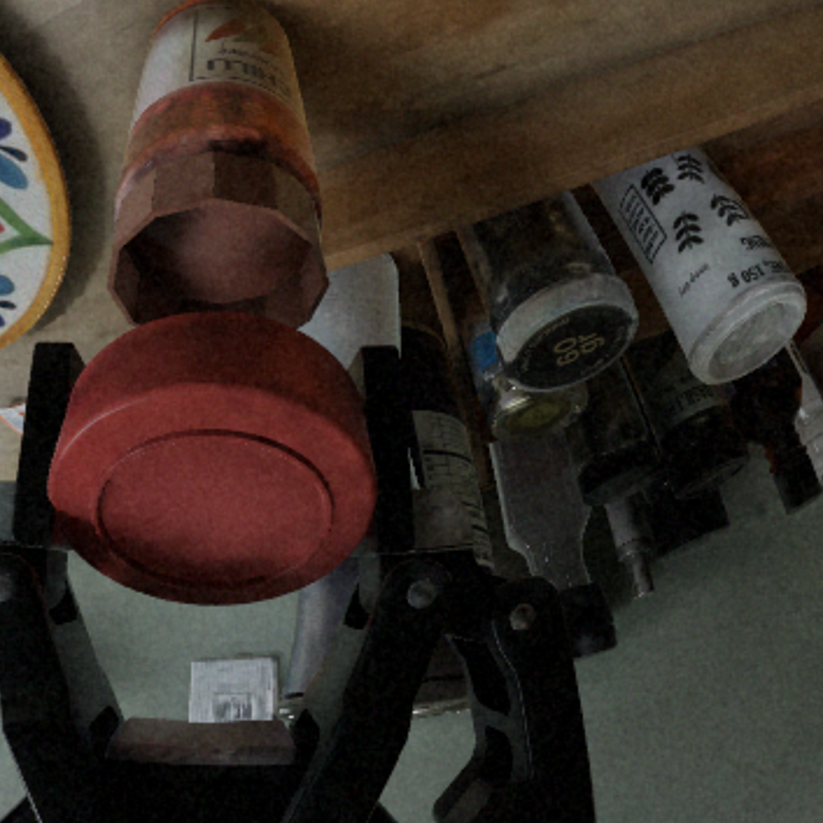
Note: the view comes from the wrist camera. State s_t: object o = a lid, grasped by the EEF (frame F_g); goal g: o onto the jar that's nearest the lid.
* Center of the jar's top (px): (217, 286)
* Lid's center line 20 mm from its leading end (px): (212, 521)
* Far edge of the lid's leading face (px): (212, 536)
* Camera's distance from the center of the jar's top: 13.5 cm
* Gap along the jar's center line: 37.2 mm
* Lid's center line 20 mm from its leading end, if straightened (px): (212, 541)
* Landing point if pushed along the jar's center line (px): (217, 294)
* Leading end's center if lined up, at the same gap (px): (215, 434)

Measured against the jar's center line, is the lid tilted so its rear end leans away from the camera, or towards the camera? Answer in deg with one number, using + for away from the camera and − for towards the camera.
-20

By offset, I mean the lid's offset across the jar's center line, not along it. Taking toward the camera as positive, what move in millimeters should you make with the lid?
2.5 mm

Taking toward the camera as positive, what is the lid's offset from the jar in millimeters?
-2.5 mm
